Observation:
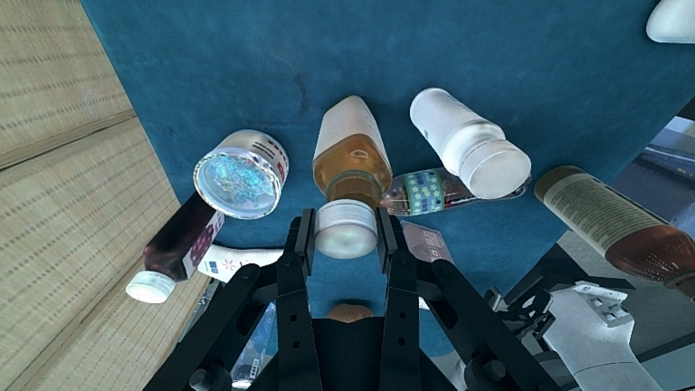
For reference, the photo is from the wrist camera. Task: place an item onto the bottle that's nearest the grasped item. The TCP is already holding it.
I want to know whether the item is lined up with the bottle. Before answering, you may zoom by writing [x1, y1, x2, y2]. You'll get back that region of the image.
[290, 160, 430, 300]
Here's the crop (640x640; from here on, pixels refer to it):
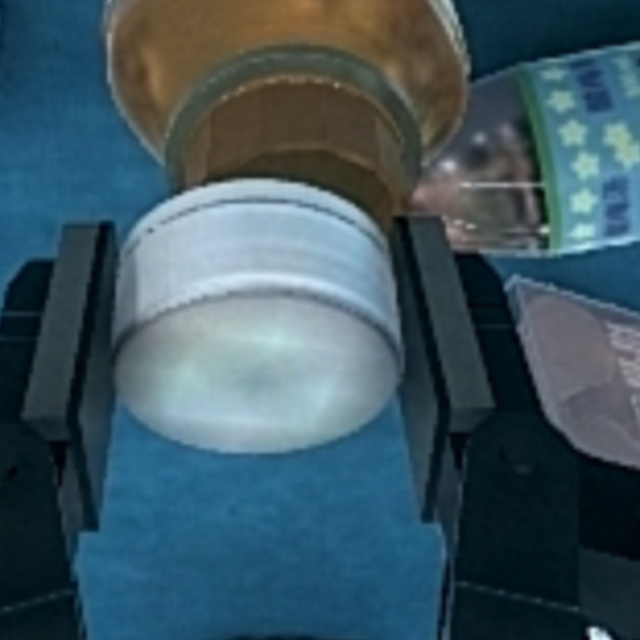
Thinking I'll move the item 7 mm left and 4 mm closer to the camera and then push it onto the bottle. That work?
Not yet. That move goes the wrong way. Swing the item's rear end 7.5° closer to the camera, pivoting on its leading end. Shift the item 7 mm right and 4 mm closer to the camera. Then slide it straight on.
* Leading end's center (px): [255, 274]
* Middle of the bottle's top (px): [298, 234]
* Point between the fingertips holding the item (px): [254, 289]
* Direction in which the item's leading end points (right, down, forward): [-0.02, -0.71, 0.71]
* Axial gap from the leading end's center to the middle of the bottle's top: 5 mm
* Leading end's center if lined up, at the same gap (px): [299, 254]
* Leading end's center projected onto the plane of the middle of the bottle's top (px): [255, 253]
